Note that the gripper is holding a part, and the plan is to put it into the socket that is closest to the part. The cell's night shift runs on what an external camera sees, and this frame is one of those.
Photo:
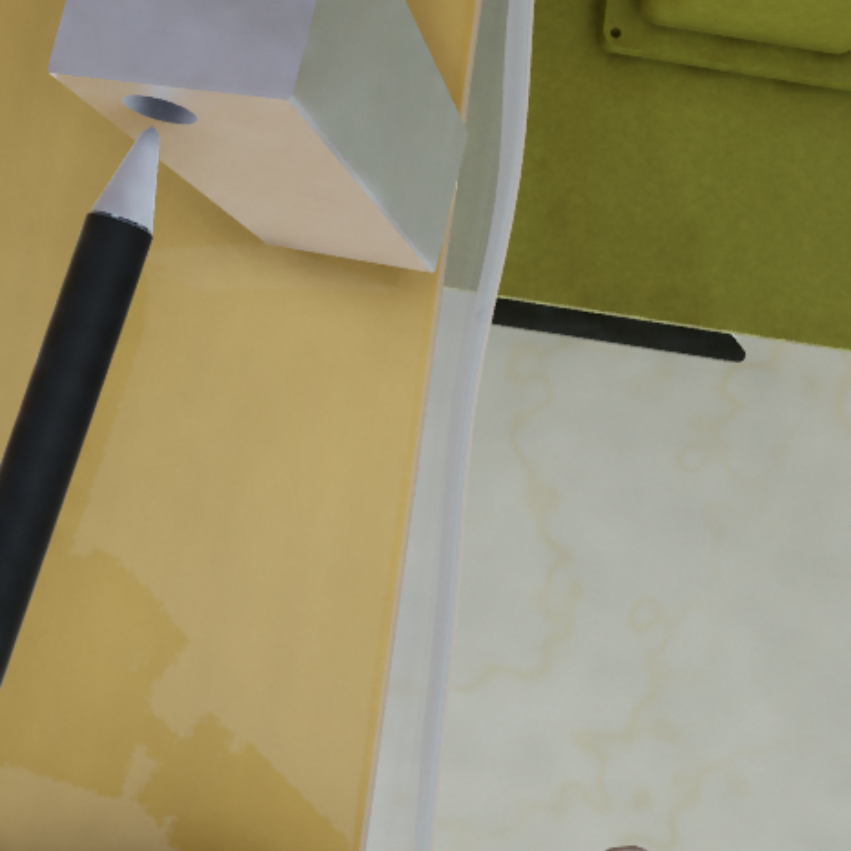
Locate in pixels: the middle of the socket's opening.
(159, 110)
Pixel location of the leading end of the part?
(153, 127)
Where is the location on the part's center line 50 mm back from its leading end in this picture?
(27, 495)
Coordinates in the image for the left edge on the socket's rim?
(122, 99)
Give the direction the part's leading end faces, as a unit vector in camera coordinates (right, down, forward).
[0.31, -0.95, 0.08]
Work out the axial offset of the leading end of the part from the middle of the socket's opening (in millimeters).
1.5 mm
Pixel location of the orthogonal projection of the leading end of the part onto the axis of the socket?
(156, 121)
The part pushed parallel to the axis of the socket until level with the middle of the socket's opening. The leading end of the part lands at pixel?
(156, 115)
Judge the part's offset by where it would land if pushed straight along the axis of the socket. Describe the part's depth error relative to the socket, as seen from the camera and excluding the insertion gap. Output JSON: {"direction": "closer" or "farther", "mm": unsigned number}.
{"direction": "farther", "mm": 3.2}
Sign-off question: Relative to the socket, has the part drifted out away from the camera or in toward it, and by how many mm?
Out away from the camera, 3.2 mm
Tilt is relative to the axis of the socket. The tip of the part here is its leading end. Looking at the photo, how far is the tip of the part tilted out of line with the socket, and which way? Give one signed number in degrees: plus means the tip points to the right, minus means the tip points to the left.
4°
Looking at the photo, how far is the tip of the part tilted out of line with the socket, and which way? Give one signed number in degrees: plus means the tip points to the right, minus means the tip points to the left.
4°
